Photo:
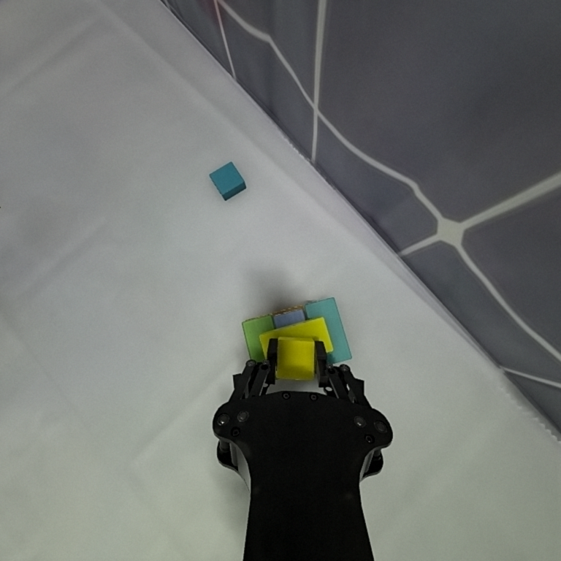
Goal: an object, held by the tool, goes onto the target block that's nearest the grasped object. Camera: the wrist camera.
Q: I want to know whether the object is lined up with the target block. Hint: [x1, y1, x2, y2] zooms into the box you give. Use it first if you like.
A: [230, 290, 370, 430]
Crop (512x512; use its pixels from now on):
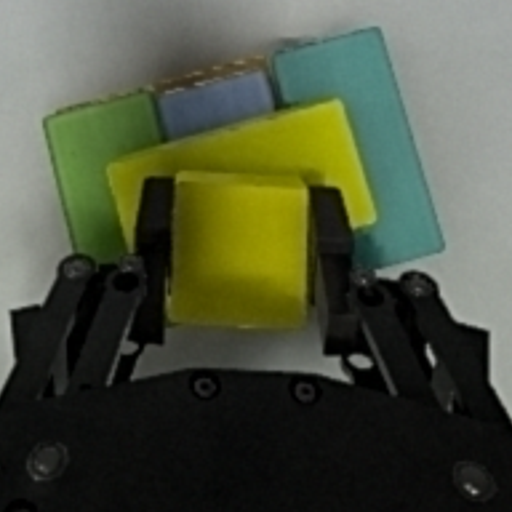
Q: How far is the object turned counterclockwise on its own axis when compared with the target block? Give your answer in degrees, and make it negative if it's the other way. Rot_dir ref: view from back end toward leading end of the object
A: -18.7
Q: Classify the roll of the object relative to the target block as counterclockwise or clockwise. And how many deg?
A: Clockwise, 18.7°
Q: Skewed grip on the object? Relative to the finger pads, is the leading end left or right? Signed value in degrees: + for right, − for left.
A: 0.1
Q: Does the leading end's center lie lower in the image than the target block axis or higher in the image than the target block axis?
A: Lower
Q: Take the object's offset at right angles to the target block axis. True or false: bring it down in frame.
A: False
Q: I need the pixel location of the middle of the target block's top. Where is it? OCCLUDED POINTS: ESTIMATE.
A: (241, 193)
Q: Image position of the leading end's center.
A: (236, 238)
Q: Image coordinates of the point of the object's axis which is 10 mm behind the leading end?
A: (238, 250)
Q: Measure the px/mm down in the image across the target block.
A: 4.2
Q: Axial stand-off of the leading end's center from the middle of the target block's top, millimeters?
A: Unclear when looking along the axis: probably 0 to 6 mm. A look from the side would settle it.
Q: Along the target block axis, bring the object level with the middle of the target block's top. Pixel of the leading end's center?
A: (235, 236)
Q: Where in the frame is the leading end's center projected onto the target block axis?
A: (241, 195)
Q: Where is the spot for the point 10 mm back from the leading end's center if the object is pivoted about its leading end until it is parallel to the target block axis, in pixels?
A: (238, 248)
